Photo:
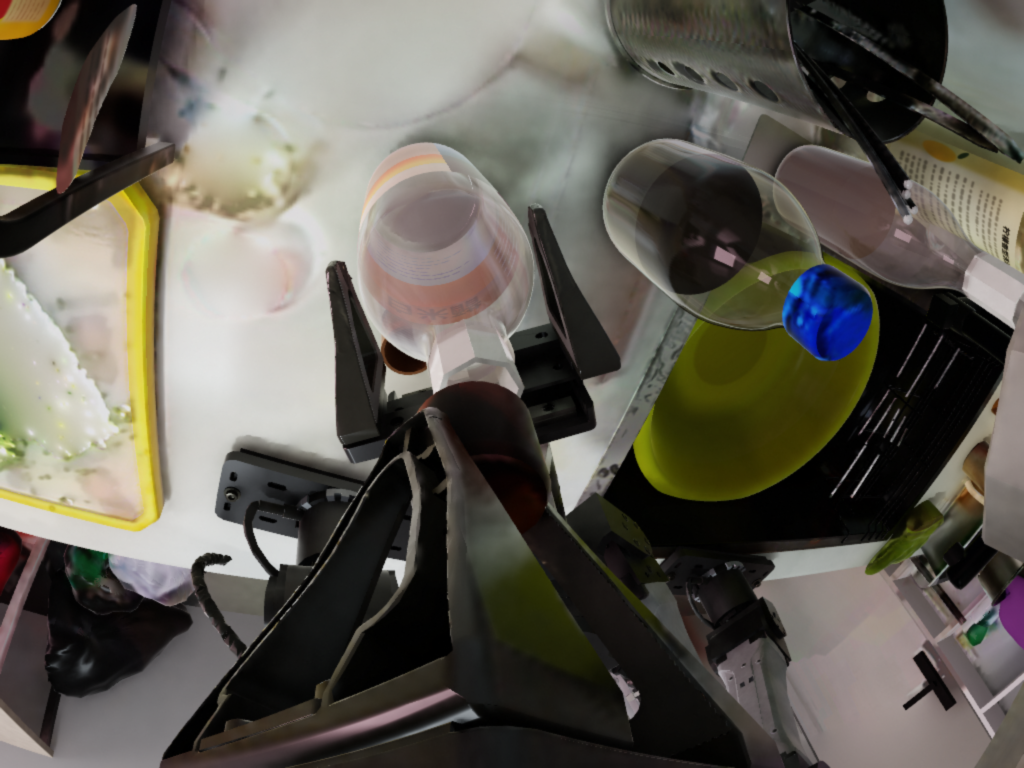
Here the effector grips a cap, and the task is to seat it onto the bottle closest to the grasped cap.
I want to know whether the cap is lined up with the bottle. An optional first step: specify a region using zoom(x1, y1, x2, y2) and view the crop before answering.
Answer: zoom(340, 280, 540, 480)
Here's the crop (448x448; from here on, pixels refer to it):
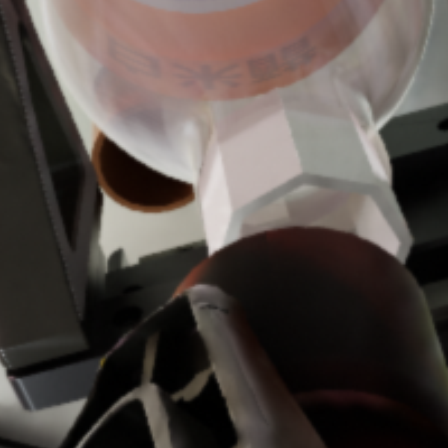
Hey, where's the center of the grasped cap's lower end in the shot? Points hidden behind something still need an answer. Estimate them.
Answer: (296, 345)
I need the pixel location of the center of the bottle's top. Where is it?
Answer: (314, 258)
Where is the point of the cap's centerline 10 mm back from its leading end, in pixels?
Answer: (306, 406)
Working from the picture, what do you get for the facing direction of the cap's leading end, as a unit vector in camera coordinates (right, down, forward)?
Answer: [-0.15, -0.50, 0.85]
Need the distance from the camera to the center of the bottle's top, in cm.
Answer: 13.2 cm
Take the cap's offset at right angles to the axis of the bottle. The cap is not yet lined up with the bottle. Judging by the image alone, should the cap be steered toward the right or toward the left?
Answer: Toward the right
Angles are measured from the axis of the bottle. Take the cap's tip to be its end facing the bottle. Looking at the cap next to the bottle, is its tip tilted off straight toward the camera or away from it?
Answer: Its tip is tilted off away from the camera.
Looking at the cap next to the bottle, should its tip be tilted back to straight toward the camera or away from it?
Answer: Its tip should be tilted back toward the camera.
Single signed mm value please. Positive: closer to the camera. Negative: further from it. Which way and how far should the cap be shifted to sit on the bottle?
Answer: -0.8
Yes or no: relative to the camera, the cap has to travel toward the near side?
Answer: No
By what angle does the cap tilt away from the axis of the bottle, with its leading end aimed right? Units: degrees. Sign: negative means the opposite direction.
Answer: +2.9
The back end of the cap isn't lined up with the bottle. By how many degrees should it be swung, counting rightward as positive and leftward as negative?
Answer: +2.9°
